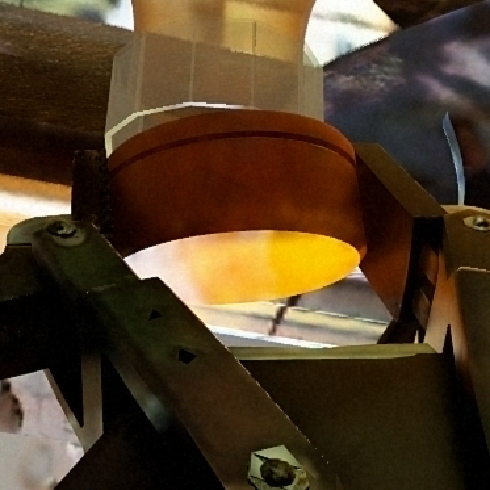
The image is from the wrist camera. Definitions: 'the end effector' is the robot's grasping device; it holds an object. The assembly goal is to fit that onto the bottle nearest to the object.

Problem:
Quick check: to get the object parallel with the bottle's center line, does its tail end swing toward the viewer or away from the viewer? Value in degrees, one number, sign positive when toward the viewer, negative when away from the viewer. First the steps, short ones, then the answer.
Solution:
If it were straight, the object would be seen about 66° from end-on
It's seen about 64° from end-on
Its tail end leans 66 - 64 = 2° toward the viewer, so its leading end points away from the viewer
Answer: -2
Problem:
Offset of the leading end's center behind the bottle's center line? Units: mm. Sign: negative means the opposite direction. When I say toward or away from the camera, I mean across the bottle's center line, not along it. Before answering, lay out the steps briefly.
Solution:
Leading end at (222, 169), bottle at (209, 154)
Gap along the axis ≈ 3.8 mm
Pushed straight on, it lands at (223, 153)
Its miss has a component of 1.5 px toward the viewer
Scale that way ≈ 1.92 px/mm
Offset = 1.5 / 1.92 = 0.8 mm
Answer: -0.8
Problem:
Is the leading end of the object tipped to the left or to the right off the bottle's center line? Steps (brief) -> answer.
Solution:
Leading end at (222, 169)
20 mm back along its center line: (231, 255)
If it were straight, that would be at (218, 256)
The difference has a component of 12.7 px to the right
At about 4.92 px/mm, that's 12.7 / 4.92 = 2.6 mm
Its tail end leans asin(2.6 / 20) = 7° that way, so its leading end points to the left
Answer: left
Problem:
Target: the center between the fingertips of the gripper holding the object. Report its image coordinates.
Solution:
(217, 179)
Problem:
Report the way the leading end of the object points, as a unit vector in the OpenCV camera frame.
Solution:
[0.00, -0.90, 0.43]
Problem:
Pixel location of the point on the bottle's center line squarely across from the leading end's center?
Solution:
(208, 170)
